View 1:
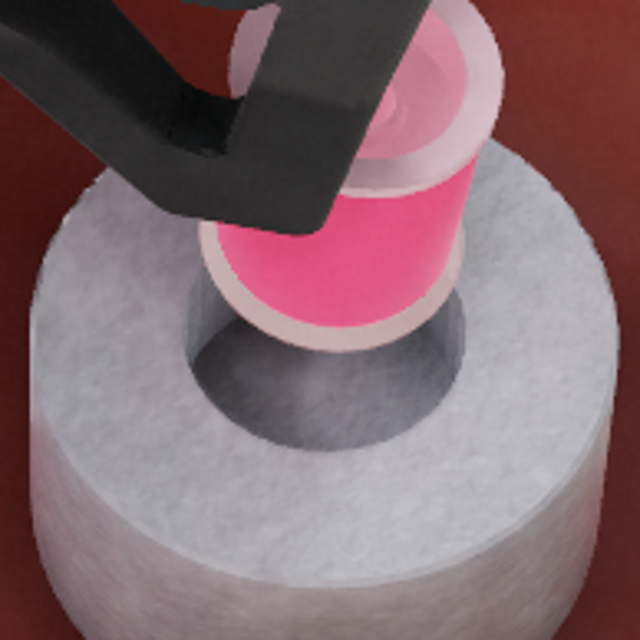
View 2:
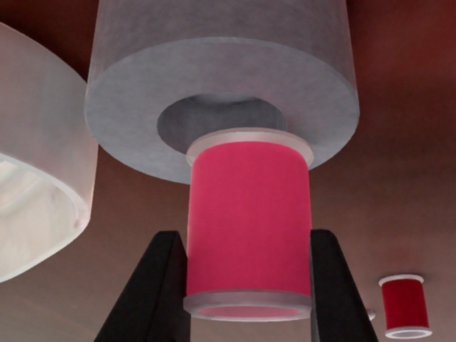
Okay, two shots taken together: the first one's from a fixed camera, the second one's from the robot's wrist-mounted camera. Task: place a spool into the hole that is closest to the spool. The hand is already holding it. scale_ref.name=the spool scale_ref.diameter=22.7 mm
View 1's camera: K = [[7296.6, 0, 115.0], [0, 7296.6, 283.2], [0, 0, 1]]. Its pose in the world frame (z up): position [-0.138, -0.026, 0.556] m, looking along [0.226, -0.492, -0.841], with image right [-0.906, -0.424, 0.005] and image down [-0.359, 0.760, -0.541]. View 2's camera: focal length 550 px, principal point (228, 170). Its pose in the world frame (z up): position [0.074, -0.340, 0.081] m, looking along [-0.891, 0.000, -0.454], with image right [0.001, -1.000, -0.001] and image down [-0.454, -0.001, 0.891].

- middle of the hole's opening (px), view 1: (324, 330)
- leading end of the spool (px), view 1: (330, 238)
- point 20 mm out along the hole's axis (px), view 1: (331, 202)
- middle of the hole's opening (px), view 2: (222, 129)
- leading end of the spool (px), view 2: (249, 154)
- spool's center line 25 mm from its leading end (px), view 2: (249, 296)
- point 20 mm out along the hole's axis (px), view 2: (221, 230)
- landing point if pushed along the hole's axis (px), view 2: (249, 124)
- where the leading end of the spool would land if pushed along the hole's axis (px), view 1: (328, 278)
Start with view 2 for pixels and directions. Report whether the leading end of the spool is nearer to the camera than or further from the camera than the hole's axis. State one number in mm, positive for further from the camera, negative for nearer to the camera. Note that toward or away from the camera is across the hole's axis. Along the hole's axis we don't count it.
-1.7
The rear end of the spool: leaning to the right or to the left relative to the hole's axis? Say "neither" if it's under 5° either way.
neither
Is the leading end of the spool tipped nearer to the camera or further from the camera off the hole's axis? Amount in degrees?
nearer, 5°
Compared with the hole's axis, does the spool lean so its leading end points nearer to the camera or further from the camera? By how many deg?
nearer, 5°
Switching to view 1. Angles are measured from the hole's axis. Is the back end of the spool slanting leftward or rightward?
It slants rightward.
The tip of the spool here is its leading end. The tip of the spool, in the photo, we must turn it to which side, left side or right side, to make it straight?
right
